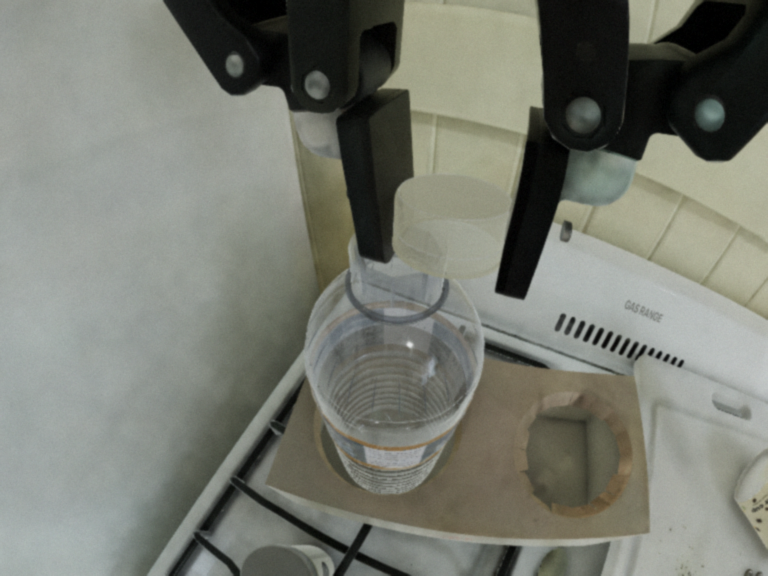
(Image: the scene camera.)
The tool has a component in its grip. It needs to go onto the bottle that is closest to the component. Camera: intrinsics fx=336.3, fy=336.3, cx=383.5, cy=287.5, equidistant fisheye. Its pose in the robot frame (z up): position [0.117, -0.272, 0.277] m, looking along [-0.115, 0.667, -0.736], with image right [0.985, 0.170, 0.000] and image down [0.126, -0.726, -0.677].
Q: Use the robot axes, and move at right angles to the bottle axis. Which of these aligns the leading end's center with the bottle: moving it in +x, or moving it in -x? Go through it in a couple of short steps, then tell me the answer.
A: Move right ≈ -12.3 mm, along [1.00, 0.02, 0.00]
Move away from the camera ≈ 0.1 mm, along [-0.02, 1.00, 0.00]
x: -12.3 × 1.0 + 0.1 × -0.02 = -12.3 mm
=> -x

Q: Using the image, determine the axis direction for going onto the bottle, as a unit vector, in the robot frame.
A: [0.00, 0.00, -1.00]

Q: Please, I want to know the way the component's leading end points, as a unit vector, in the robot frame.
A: [0.03, -0.14, -0.99]

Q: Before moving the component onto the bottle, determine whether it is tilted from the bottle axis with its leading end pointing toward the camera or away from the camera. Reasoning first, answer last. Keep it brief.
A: If it were straight, the component would be seen about 51° from end-on
It's seen about 59° from end-on
Its top leans 59 - 51 = 8° away from the camera, so its leading end points toward the camera
=> toward

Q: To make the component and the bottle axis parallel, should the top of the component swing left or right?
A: right

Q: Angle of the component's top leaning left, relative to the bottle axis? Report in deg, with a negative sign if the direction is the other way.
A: 2

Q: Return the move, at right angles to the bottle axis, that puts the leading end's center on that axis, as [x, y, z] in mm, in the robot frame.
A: [-12.3, -0.1, 0.0]

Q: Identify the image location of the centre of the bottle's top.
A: (398, 249)

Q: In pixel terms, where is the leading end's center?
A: (450, 244)

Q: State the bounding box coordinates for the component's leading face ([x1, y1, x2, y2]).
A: [392, 217, 506, 279]

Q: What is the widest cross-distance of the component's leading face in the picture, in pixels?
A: 115 px

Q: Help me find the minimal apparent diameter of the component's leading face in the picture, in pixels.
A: 61 px

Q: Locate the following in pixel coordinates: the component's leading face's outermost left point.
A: (392, 239)

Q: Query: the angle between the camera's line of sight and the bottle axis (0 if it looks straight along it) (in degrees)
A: 49 deg

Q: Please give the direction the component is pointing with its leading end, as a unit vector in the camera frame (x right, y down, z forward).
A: [0.01, 0.77, 0.64]

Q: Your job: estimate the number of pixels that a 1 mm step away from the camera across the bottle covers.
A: 2.7

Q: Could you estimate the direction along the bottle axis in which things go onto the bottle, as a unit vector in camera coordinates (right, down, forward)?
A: [0.00, 0.68, 0.74]

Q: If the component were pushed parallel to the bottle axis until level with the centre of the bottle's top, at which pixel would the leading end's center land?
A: (448, 255)

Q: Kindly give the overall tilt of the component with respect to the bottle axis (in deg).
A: 8 deg
